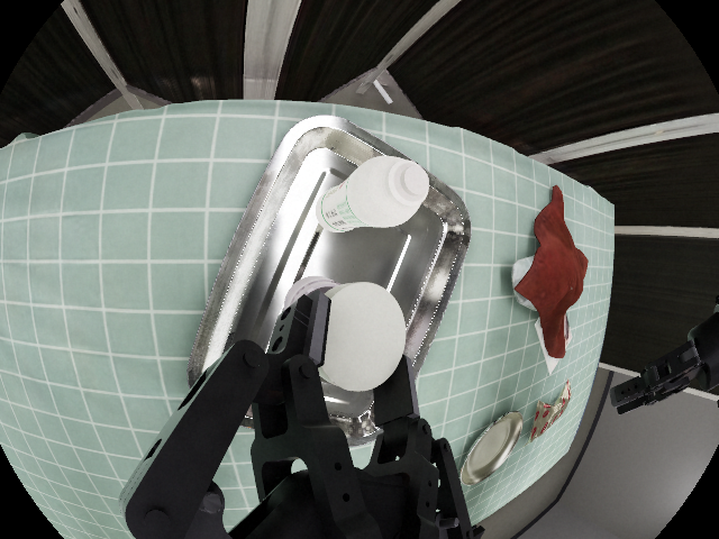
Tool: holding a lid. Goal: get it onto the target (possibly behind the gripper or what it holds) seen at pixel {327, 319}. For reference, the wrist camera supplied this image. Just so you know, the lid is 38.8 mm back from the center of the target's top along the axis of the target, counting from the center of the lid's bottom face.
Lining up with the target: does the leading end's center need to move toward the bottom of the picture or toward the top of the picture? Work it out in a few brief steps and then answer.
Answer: Leading end at [352, 335], target at [327, 319]
Gap along the axis ≈ 38.8 mm
Pushed straight on, it lands at [331, 317]
Its miss has a component of 1.8 px toward the top of the picture
Scale that way ≈ 1.52 px/mm
Offset = 1.8 / 1.52 = 1.2 mm
Answer: Down
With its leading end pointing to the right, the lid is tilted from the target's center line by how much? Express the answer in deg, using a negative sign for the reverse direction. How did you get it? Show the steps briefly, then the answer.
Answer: Leading end at [352, 335]
10 mm back along its center line: [364, 337]
If it were straight, that would be at [360, 341]
The difference has a component of 4.9 px to the right
At about 1.98 px/mm, that's 4.9 / 1.98 = 2.5 mm
Its back end leans asin(2.5 / 10) = 14° that way, so its leading end points to the left
Answer: -14
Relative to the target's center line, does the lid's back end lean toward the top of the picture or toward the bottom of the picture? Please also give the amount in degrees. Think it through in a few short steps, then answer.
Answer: Leading end at [352, 335]
10 mm back along its center line: [364, 337]
If it were straight, that would be at [360, 341]
The difference has a component of 3.5 px toward the top of the picture
At about 1.98 px/mm, that's 3.5 / 1.98 = 1.8 mm
Its back end leans asin(1.8 / 10) = 10° that way, so its leading end points toward the bottom of the picture
Answer: Up, 10°
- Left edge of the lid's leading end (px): [304, 343]
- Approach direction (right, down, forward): [-0.37, -0.08, 0.93]
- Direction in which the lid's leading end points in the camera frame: [-0.58, 0.11, 0.81]
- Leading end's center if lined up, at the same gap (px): [348, 338]
